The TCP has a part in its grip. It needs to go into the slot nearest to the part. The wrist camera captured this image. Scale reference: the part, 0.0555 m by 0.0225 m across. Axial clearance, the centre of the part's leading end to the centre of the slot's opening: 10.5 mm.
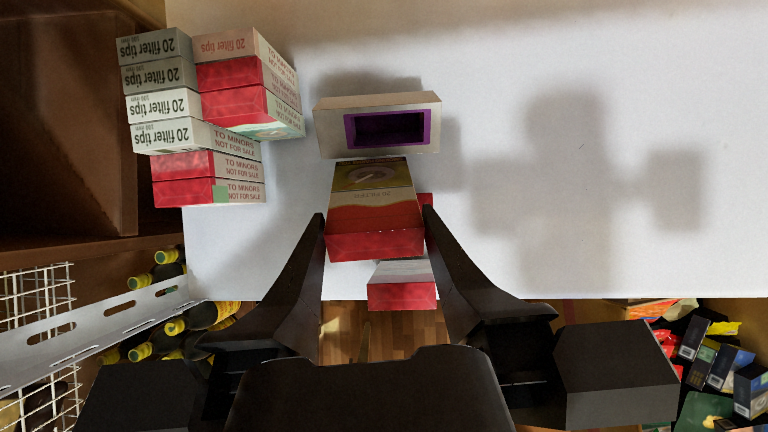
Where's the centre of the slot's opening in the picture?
(387, 129)
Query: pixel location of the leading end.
(371, 171)
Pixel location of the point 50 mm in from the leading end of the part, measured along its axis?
(373, 207)
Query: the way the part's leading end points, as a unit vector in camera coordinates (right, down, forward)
[-0.06, -0.61, 0.79]
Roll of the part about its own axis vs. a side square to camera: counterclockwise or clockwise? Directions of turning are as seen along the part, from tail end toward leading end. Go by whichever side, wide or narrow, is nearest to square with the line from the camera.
counterclockwise
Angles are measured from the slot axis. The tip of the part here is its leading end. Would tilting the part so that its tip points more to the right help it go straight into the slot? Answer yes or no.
yes
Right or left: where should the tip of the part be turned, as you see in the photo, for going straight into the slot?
right
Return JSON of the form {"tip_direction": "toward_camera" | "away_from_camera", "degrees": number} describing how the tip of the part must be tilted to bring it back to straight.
{"tip_direction": "away_from_camera", "degrees": 4}
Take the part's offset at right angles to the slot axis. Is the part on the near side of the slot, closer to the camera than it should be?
No
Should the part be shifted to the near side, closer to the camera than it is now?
Yes
